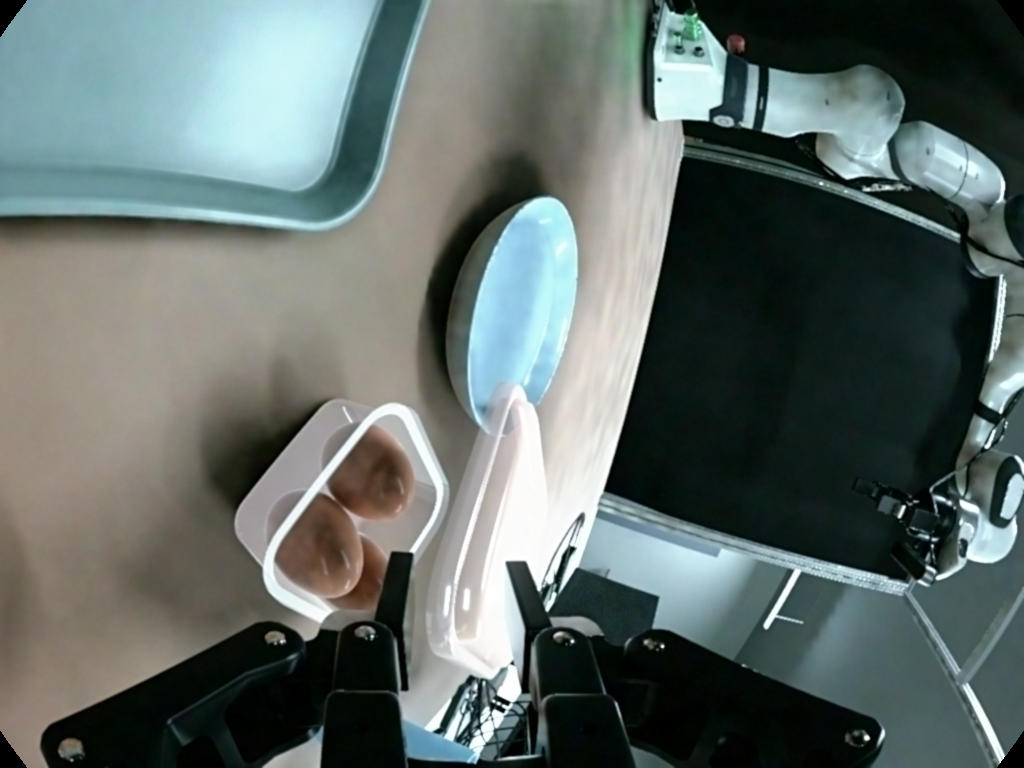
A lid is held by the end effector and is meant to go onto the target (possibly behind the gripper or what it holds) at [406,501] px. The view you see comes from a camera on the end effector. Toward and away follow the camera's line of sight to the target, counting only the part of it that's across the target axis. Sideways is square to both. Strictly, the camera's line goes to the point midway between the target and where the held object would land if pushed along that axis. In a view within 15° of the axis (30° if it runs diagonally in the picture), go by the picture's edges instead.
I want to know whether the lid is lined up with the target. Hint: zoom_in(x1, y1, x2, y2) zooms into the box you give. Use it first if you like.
zoom_in(200, 278, 690, 768)
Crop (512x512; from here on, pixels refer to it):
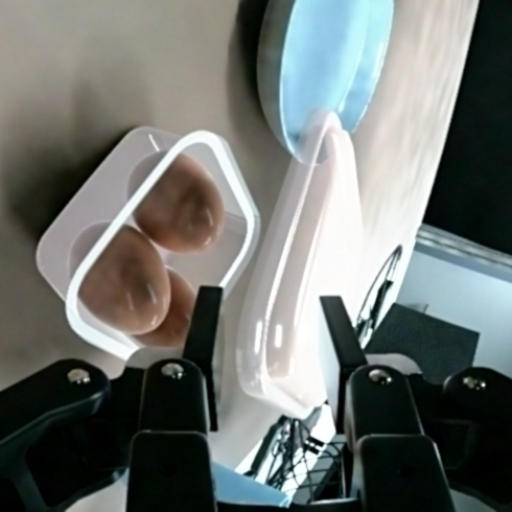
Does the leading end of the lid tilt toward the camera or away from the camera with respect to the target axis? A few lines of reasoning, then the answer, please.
Leading end at (306, 277)
10 mm back along its center line: (332, 281)
If it were straight, that would be at (330, 288)
The difference has a component of 0.3 px away from the camera
At about 0.64 px/mm, that's 0.3 / 0.64 = 0.5 mm
Its rear end leans asin(0.5 / 10) = 3° that way, so its leading end points toward the camera
Final answer: Toward
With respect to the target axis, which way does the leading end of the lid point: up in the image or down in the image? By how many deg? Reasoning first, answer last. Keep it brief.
Leading end at (306, 277)
10 mm back along its center line: (332, 281)
If it were straight, that would be at (330, 288)
The difference has a component of 6.8 px up in the image
At about 2.69 px/mm, that's 6.8 / 2.69 = 2.5 mm
Its rear end leans asin(2.5 / 10) = 14° that way, so its leading end points down in the image
Final answer: 14° down
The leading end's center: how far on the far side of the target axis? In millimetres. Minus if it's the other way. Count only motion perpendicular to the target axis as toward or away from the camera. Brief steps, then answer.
Leading end at (306, 277), target at (215, 233)
Gap along the axis ≈ 43.9 mm
Pushed straight on, it lands at (213, 232)
Its miss has a component of 2.6 px toward the camera
Scale that way ≈ 1.2 px/mm
Offset = 2.6 / 1.2 = 2.2 mm
Final answer: -2.2
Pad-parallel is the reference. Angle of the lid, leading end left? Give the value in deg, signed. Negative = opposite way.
+68
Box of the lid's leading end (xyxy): [219, 80, 344, 422]
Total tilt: 15°
